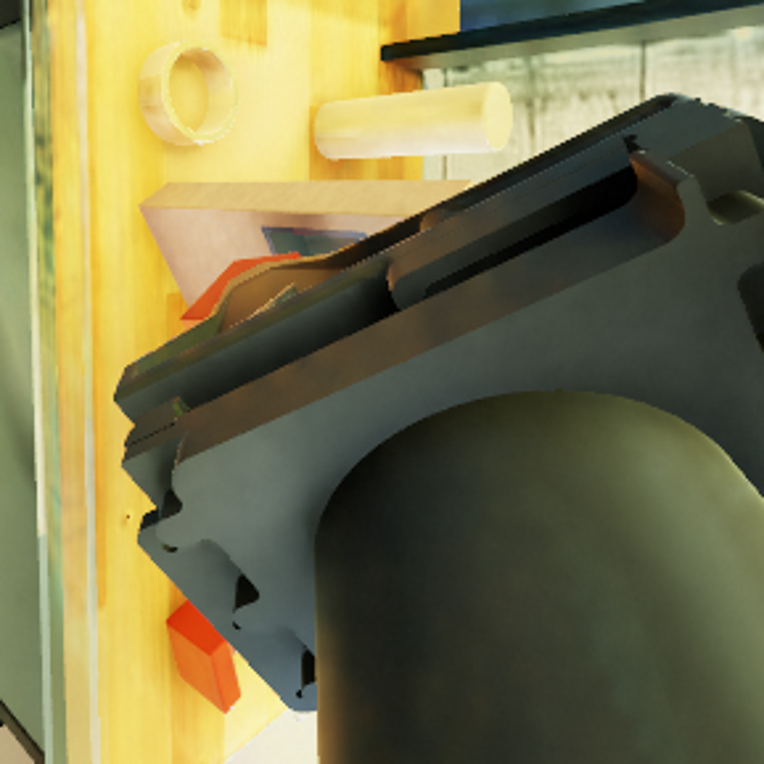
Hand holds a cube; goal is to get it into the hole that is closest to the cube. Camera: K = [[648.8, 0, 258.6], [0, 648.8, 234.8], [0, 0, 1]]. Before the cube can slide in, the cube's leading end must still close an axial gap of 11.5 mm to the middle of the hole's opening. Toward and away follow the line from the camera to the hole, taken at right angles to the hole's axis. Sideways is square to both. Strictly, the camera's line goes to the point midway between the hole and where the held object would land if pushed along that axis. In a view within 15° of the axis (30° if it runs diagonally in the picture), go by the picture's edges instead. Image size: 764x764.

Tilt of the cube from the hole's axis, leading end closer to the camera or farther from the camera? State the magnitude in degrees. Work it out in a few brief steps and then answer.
Leading end at [289, 291]
10 mm back along its center line: [270, 313]
If it were straight, that would be at [270, 311]
The difference has a component of 1.0 px farther from the camera
At about 1.75 px/mm, that's 1.0 / 1.75 = 0.6 mm
Its back end leans asin(0.6 / 10) = 3° that way, so its leading end points closer to the camera
Answer: 3° closer
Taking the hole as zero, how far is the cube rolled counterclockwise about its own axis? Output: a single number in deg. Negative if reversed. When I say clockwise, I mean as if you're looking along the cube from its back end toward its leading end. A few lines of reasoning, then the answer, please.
Across its leading end, its midline runs from [264, 255] to [312, 326]
Matched to the hole, that would run from [271, 255] to [306, 325]
So it's rolled about 12° counterclockwise
Answer: 12
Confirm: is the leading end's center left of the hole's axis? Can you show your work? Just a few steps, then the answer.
Leading end at [289, 291], hole at [328, 279]
Gap along the axis ≈ 11.5 mm
Pushed straight in, it lands at [310, 270]
Its miss has a component of 19.8 px left
Scale that way ≈ 3.19 px/mm
Offset = 19.8 / 3.19 = 6.2 mm
Answer: Yes
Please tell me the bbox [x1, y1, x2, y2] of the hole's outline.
[268, 232, 391, 329]
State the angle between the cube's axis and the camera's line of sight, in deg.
59
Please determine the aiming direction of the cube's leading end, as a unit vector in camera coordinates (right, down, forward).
[0.58, -0.61, 0.54]
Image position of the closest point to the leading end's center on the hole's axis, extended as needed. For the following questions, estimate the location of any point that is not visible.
[307, 301]
